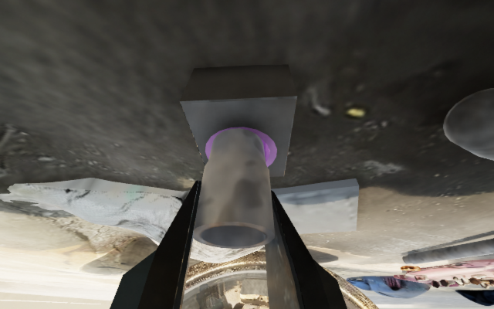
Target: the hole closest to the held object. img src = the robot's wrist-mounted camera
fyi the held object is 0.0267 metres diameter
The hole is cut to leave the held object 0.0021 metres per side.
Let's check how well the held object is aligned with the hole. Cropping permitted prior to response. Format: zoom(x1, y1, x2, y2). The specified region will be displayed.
zoom(130, 39, 400, 309)
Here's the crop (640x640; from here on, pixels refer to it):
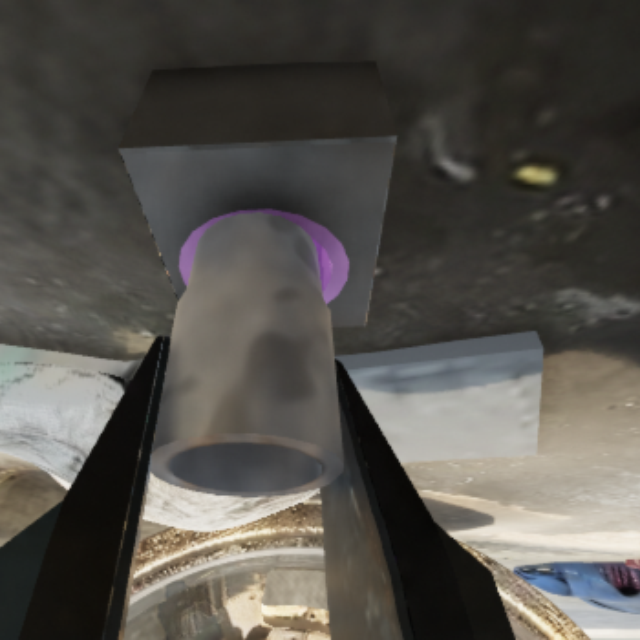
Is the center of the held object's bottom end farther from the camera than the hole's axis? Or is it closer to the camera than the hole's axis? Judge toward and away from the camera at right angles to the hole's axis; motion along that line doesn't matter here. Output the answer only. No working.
closer
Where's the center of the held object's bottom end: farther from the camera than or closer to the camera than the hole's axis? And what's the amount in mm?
closer, 12.3 mm
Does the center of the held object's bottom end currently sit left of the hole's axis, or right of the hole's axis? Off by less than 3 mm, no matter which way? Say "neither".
neither
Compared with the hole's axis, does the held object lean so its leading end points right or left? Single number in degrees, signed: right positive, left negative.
-1
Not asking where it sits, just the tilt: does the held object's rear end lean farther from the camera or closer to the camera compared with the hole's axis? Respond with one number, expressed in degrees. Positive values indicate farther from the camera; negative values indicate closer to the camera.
-1
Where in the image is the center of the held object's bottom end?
(256, 258)
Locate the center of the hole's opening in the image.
(264, 273)
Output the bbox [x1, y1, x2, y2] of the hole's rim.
[195, 223, 331, 312]
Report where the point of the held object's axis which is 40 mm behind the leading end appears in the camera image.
(245, 470)
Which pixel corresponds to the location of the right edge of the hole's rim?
(331, 276)
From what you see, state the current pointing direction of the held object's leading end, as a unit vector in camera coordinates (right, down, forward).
[0.01, -0.75, 0.66]
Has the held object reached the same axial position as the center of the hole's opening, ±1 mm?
no
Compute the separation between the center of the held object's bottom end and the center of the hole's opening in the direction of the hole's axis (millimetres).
6.8 mm
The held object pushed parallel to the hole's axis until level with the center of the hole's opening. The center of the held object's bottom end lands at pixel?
(258, 234)
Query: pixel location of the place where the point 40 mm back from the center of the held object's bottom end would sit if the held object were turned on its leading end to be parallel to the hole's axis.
(243, 472)
